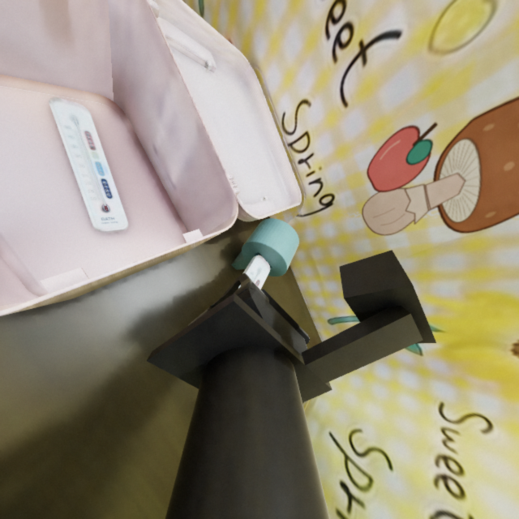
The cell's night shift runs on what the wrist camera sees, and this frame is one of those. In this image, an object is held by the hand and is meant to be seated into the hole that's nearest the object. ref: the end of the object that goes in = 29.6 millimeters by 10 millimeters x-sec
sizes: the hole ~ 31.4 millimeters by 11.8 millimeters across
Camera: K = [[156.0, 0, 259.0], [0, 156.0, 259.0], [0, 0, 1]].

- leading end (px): [263, 260]
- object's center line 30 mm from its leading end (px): [254, 276]
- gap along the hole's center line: 0.8 mm
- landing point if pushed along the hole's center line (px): [263, 260]
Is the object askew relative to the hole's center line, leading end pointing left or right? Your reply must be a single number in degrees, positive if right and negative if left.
-1
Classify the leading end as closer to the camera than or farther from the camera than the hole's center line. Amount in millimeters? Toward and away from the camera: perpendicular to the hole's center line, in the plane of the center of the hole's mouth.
Hard to tell from this view: somewhere between 4.0 mm closer and 8.0 mm farther. I'd look again from closer, or from another side.
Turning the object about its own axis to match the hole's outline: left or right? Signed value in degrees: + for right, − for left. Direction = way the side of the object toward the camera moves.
+2
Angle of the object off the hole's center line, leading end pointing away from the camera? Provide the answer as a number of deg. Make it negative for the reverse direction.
+5
